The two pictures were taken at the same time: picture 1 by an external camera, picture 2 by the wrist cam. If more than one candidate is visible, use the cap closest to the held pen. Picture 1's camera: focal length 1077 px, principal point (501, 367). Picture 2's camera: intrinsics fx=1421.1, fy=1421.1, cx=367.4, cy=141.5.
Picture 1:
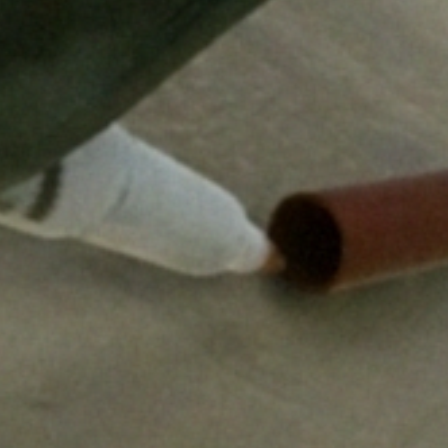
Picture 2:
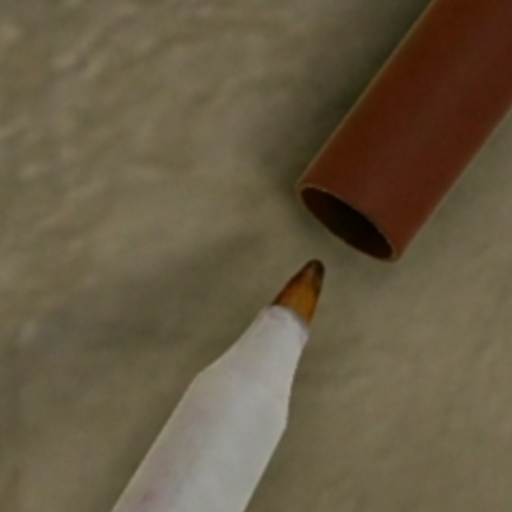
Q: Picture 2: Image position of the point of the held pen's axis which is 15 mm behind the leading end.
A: (244, 395)
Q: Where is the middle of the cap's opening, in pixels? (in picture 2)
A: (346, 223)
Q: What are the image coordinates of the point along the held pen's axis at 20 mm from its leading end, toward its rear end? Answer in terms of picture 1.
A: (180, 220)
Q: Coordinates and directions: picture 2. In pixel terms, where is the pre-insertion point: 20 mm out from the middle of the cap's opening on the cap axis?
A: (201, 416)
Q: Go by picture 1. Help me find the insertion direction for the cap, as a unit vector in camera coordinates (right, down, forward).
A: [0.47, -0.23, 0.85]
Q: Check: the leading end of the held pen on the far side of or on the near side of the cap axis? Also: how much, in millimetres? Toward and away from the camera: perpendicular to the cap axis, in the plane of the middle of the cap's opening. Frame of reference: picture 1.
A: 1 mm to the far side
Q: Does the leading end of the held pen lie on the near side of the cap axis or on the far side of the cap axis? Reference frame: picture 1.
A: Far side
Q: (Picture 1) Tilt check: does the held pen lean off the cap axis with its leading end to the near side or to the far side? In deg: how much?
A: 20 deg to the far side
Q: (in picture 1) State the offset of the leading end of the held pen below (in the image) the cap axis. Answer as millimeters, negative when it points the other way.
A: 1
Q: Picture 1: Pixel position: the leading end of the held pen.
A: (279, 264)
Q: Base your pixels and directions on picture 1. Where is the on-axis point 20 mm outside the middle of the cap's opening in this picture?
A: (163, 273)
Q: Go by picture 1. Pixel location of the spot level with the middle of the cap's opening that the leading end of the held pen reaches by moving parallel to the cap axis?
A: (302, 259)
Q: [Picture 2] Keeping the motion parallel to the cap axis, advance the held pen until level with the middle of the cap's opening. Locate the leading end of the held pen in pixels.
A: (343, 228)
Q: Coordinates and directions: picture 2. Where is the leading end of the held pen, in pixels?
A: (318, 262)
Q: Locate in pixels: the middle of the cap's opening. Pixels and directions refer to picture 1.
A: (306, 243)
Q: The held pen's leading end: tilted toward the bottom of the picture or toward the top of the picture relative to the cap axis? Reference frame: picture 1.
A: Down
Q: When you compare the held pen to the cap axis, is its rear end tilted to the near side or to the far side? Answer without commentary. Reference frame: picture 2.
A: Near side
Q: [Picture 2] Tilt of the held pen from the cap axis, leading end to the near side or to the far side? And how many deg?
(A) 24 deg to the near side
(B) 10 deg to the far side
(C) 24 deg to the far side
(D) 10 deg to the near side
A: C
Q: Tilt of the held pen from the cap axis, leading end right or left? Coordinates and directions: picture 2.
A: Left
